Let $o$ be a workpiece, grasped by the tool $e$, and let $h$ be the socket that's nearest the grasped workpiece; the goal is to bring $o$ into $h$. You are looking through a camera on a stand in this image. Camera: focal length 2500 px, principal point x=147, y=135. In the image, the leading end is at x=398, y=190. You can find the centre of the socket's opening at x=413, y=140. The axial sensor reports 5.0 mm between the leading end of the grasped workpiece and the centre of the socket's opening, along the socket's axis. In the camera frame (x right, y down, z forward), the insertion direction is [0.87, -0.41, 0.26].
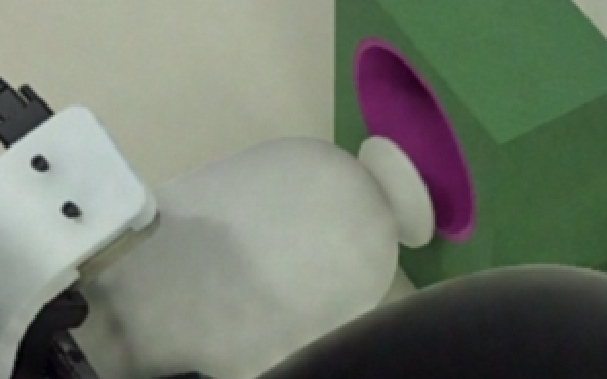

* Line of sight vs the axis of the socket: 69°
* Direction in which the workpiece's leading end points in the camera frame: [0.85, -0.38, 0.36]
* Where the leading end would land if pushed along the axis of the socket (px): x=409, y=185
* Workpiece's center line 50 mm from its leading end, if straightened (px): x=286, y=245

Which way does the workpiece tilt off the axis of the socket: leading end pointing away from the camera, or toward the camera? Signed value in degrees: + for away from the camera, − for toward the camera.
6

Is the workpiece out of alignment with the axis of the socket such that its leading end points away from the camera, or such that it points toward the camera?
Away

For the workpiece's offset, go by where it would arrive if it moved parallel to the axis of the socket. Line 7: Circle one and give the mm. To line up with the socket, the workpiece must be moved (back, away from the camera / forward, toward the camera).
Forward, toward the camera, 24.8 mm

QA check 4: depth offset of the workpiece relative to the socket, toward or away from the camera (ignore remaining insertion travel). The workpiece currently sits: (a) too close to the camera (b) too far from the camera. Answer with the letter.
b

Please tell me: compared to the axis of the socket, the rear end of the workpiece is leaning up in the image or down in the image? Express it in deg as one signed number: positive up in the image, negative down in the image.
1

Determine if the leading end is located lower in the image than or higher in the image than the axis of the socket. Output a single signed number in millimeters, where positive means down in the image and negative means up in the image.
14.6
